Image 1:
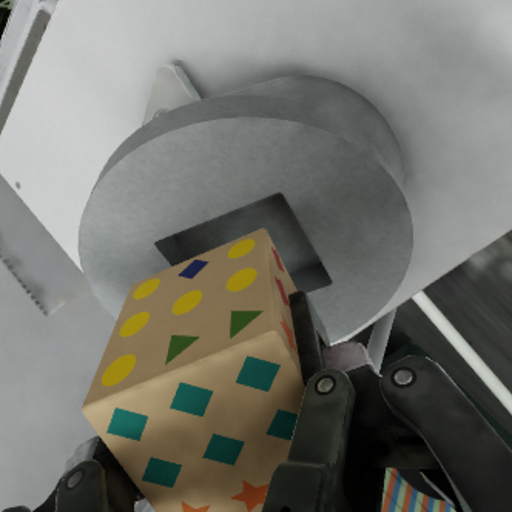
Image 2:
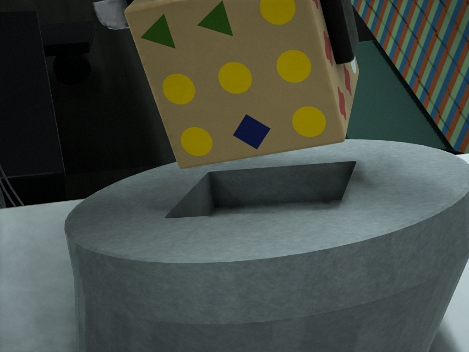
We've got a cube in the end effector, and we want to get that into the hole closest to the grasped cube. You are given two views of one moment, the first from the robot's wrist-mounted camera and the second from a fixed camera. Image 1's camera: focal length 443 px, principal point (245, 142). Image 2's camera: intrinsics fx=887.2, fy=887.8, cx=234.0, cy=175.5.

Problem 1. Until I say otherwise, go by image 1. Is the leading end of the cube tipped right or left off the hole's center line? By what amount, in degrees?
1° right
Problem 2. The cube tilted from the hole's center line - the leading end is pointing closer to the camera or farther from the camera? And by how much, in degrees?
15° farther
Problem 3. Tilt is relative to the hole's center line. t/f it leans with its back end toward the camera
true
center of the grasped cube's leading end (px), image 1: (229, 312)
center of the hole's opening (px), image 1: (246, 264)
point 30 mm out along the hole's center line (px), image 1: (248, 321)
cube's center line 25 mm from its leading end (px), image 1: (227, 359)
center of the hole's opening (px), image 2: (266, 187)
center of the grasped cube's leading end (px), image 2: (273, 119)
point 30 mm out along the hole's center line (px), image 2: (255, 108)
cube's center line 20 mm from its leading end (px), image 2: (258, 68)
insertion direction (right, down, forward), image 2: [0.13, 0.96, 0.25]
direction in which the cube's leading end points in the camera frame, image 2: [0.28, 0.86, 0.43]
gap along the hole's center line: 25.8 mm
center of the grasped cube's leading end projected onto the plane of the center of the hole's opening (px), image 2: (282, 189)
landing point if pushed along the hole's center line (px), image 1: (229, 264)
